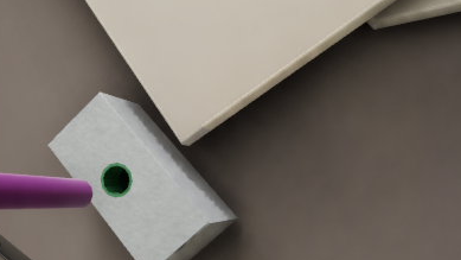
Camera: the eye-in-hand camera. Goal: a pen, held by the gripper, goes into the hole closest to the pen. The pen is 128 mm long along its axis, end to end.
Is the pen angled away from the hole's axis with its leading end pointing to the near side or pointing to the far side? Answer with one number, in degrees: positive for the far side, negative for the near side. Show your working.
If it were straight, the pen would be seen about 27° from end-on
It's seen about 27° from end-on
Its rear end leans 27 - 27 = 0°
Answer: 0
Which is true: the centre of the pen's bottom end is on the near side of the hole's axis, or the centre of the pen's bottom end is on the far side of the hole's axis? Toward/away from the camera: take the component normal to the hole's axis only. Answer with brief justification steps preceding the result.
Leading end at (79, 193), hole at (116, 180)
Gap along the axis ≈ 30.4 mm
Pushed straight in, it lands at (121, 193)
Its miss has a component of 4.8 px to the near side
Scale that way ≈ 2.73 px/mm
Offset = 4.8 / 2.73 = 1.8 mm
Answer: near side
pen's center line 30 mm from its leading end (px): (26, 192)
